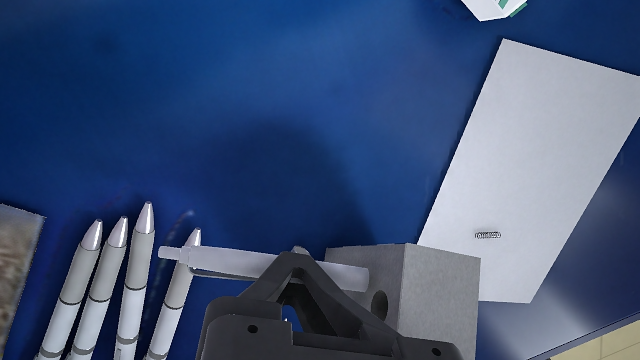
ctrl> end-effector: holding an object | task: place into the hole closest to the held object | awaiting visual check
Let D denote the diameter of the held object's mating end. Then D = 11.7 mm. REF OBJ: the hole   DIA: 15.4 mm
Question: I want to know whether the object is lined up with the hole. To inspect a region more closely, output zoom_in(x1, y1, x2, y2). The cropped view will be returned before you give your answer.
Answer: zoom_in(300, 210, 450, 360)
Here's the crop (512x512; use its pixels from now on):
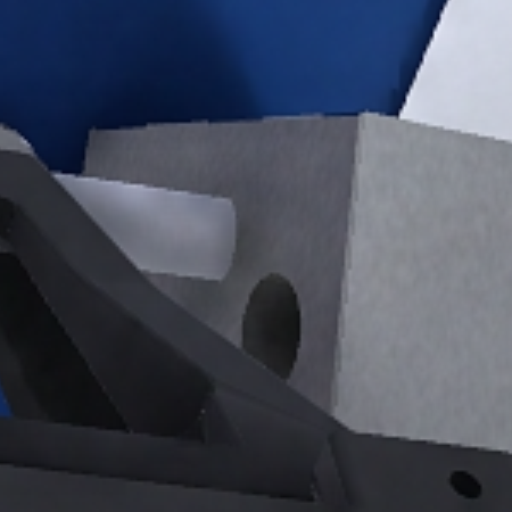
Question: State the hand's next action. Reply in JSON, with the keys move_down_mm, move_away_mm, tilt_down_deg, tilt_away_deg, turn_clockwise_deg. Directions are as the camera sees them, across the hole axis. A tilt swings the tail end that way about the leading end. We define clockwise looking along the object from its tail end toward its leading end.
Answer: {"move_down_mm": 11.3, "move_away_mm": -12.5, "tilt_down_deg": -1, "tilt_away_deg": -10, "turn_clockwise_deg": 0}
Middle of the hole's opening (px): (270, 332)
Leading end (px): (222, 239)
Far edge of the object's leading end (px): (210, 238)
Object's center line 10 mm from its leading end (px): (155, 230)
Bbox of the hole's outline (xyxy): [241, 273, 300, 392]
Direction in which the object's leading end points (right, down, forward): [0.97, 0.17, 0.19]
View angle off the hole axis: 59.4°
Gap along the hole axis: 2 mm
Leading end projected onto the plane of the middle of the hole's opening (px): (234, 241)
